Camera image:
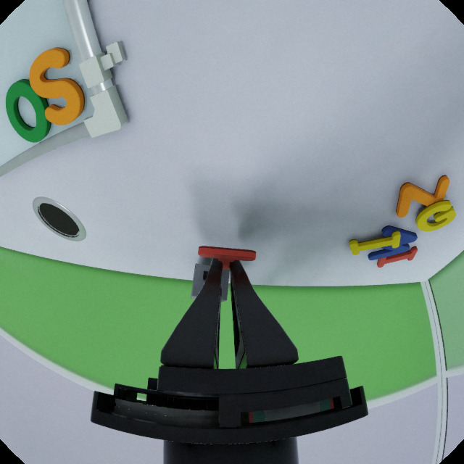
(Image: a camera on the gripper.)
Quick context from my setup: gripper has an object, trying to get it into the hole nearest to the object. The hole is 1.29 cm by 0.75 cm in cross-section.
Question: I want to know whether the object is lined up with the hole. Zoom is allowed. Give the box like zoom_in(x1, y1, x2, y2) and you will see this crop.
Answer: zoom_in(180, 200, 280, 300)
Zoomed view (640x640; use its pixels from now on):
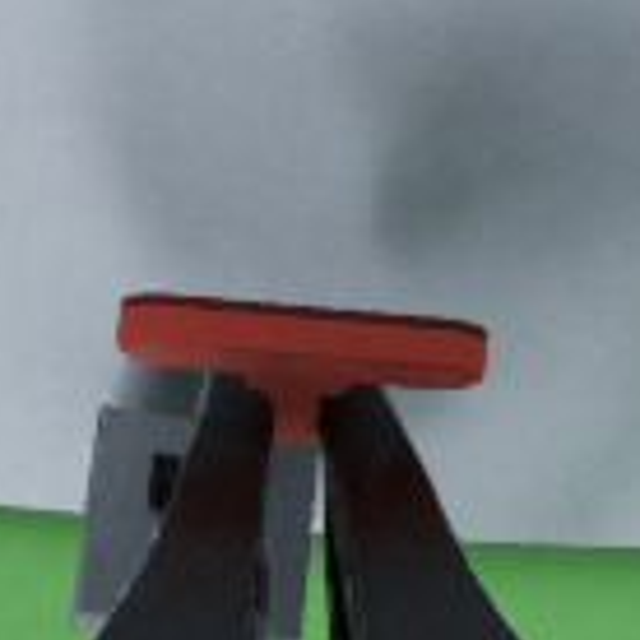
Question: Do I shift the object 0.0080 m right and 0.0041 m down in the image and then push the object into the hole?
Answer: No. That move goes the wrong way. Tilt the object's tail end 11° right and 2° up in the image, pivoting on its leading end. Move the object 0.0080 m left and 0.0041 m down in the image. Then guide it straight in.
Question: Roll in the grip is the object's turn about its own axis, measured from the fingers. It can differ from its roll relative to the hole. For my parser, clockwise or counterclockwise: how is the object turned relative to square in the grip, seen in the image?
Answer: clockwise
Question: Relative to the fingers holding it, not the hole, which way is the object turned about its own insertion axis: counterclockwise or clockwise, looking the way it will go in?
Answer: Clockwise
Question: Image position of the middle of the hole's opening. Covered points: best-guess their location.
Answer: (201, 488)
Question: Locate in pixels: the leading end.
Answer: (294, 427)
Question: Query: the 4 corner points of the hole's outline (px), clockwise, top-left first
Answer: (153, 452), (255, 466), (249, 525), (146, 511)
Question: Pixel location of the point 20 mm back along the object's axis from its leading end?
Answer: (295, 390)
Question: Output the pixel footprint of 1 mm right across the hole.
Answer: 8.0
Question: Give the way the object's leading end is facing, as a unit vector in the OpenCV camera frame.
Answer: [-0.03, 0.34, 0.94]
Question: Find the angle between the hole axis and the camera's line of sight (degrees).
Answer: 12°
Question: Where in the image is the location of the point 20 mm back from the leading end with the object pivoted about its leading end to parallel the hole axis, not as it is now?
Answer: (333, 383)
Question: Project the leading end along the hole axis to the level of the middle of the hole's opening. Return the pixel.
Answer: (265, 459)
